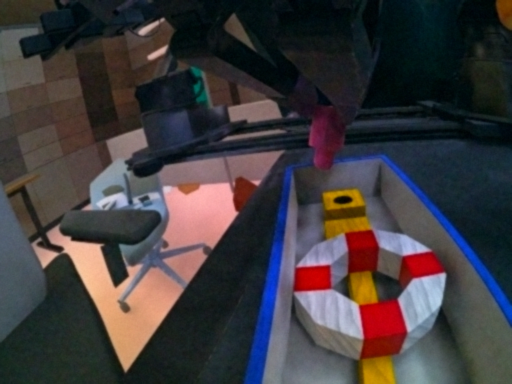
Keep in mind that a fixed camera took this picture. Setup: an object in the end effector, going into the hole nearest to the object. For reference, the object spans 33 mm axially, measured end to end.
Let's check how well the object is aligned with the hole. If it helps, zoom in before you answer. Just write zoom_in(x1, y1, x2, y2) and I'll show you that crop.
zoom_in(240, 70, 390, 220)
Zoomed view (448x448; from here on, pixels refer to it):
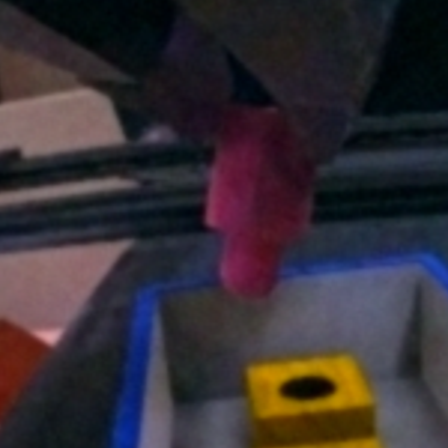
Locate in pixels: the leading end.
[246, 293]
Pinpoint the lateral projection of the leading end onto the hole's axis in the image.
[300, 288]
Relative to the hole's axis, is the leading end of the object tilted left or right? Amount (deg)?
15 degrees left
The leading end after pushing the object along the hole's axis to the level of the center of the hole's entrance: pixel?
[255, 388]
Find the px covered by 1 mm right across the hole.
5.2
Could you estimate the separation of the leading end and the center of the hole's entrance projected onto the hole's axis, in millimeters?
19.2
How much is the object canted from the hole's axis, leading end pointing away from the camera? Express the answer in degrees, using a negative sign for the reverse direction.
-8
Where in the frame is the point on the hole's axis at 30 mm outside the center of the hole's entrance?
[295, 230]
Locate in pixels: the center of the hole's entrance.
[307, 384]
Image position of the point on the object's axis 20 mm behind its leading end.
[263, 183]
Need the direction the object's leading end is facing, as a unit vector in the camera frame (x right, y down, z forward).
[-0.10, 0.94, 0.31]
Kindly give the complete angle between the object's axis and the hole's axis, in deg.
17
